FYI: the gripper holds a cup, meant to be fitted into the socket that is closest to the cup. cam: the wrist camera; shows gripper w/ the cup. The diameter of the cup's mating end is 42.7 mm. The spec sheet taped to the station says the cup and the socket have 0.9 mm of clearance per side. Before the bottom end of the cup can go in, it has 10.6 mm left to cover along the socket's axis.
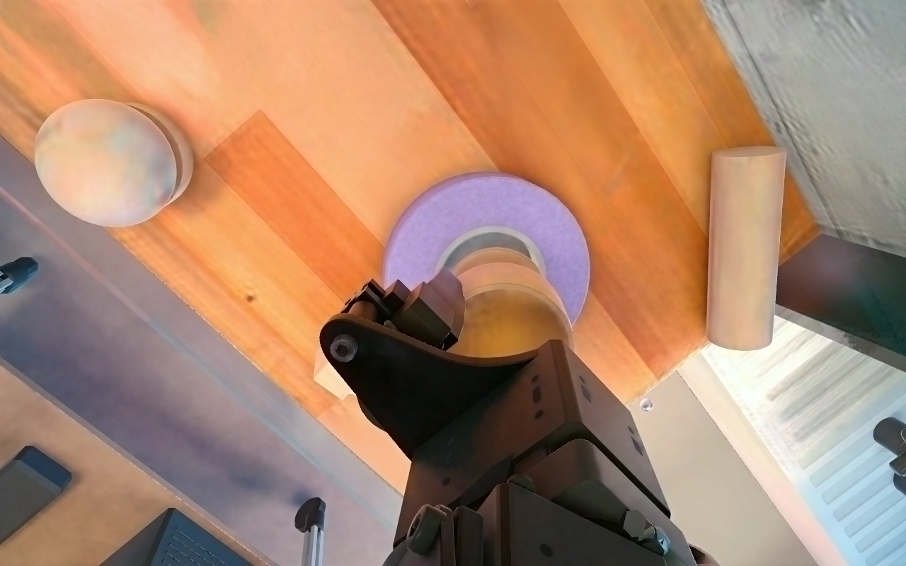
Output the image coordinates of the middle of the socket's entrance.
(490, 282)

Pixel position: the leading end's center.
(495, 297)

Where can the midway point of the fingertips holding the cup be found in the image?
(486, 344)

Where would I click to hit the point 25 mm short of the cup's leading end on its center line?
(498, 318)

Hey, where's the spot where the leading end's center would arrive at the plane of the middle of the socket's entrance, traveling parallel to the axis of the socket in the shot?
(489, 289)

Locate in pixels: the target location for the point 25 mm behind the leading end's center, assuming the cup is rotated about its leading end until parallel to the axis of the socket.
(511, 319)

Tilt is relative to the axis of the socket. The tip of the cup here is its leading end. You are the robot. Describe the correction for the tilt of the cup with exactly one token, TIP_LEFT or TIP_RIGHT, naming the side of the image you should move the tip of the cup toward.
TIP_LEFT

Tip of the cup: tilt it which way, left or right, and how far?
12° to the left

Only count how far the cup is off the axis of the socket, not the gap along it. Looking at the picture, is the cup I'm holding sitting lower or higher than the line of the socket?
lower

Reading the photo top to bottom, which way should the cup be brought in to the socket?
Toward the top

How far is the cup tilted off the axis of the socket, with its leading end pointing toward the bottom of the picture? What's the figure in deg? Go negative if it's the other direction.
1
